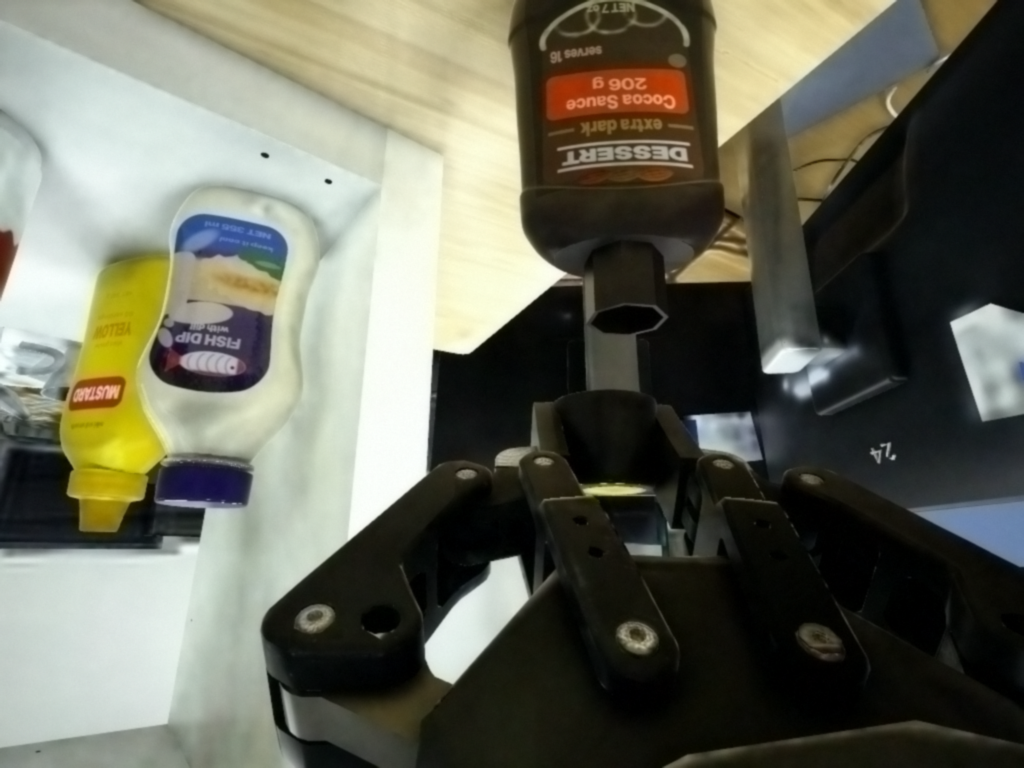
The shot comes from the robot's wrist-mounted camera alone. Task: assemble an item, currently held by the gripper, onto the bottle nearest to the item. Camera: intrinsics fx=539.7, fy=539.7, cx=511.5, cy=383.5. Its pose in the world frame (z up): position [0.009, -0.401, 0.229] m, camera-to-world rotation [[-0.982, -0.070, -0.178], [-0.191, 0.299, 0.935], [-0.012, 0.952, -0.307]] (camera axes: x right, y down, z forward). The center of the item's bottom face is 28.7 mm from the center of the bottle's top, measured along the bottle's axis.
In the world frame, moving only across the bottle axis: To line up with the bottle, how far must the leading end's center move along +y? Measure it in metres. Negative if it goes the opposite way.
-0.0015
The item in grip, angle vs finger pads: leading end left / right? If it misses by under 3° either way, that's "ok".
ok
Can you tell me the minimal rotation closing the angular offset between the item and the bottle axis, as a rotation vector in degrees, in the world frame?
[0, 0, 0]
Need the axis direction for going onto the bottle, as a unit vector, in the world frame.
[0.00, 0.00, -1.00]
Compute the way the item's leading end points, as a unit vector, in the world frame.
[0.00, 0.01, -1.00]
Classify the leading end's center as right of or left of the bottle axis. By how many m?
left, 0.0086 m
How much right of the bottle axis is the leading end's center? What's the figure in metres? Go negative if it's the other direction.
-0.0086
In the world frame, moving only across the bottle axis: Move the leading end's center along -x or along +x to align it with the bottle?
-x
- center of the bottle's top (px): (626, 320)
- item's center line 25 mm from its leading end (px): (606, 485)
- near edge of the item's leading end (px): (601, 389)
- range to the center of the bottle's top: 18.2 cm
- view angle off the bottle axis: 66°
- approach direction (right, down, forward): [0.01, -0.95, 0.31]
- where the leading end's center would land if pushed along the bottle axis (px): (599, 320)
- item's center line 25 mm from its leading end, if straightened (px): (606, 485)
